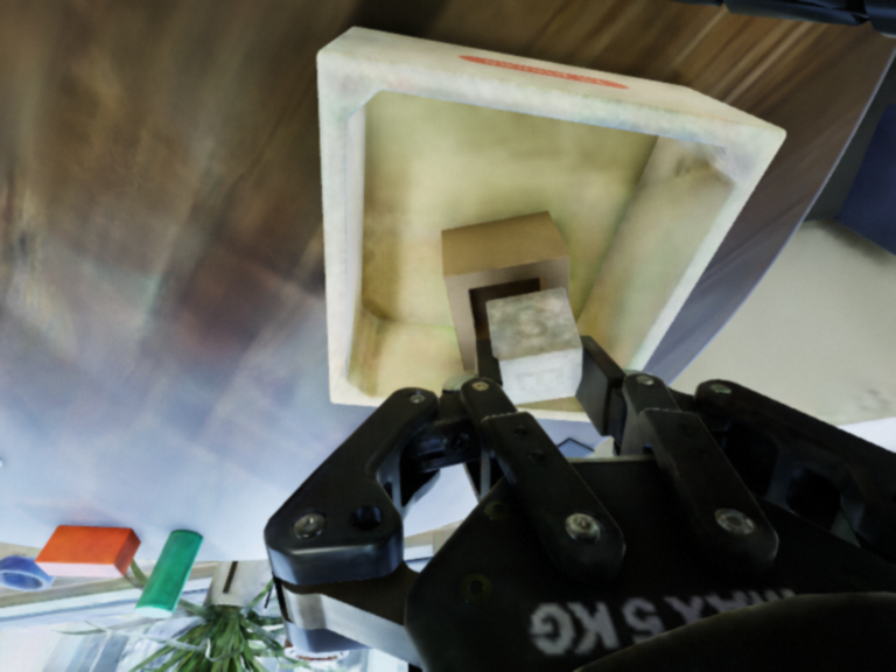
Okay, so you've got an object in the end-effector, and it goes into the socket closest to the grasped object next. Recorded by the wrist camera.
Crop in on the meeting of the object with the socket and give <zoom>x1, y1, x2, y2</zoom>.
<zoom>420, 190, 640, 410</zoom>
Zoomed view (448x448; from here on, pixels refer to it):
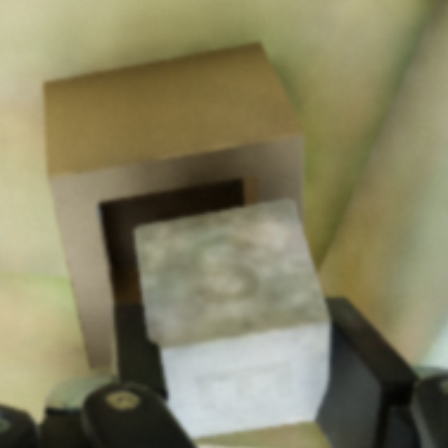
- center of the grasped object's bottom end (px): (218, 263)
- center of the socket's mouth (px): (183, 253)
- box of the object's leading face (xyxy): [132, 195, 295, 323]
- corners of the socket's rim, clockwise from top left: (95, 202), (258, 175), (262, 298), (117, 321)
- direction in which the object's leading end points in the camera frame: [-0.03, -0.75, 0.66]
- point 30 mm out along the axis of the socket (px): (206, 354)
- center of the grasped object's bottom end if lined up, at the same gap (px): (187, 271)
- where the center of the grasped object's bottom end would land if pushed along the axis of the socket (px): (213, 245)

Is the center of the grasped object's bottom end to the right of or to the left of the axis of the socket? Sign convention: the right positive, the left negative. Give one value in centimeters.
0.6

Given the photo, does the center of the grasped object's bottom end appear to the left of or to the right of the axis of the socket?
right

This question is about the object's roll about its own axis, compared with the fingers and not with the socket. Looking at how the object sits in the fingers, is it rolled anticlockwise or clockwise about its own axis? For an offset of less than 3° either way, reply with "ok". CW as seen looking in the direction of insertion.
anticlockwise

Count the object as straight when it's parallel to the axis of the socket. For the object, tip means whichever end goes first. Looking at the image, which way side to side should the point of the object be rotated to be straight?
Left

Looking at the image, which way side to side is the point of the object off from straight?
Right

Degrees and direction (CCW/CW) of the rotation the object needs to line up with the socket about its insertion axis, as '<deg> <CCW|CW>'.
2 CW

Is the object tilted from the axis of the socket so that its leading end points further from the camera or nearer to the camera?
nearer

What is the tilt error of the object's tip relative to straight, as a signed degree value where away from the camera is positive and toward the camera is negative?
-8°
